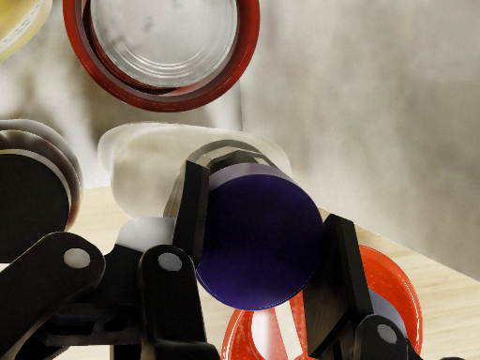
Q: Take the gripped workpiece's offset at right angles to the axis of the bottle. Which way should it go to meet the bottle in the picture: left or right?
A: Right
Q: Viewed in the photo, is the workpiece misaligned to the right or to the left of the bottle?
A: Left
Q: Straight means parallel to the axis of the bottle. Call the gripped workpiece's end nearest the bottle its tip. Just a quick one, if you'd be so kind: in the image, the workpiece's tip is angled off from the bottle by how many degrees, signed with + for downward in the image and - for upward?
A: -2.5°
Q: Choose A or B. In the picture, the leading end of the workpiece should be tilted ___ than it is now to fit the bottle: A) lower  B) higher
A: A
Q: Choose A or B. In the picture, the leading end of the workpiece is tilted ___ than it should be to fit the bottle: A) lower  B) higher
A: B
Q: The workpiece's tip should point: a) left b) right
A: a
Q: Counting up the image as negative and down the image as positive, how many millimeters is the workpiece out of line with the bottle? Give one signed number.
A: +5.3 mm
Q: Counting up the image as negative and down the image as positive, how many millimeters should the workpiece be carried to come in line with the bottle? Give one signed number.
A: -5.3 mm
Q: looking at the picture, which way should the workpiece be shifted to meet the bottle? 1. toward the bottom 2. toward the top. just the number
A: 2
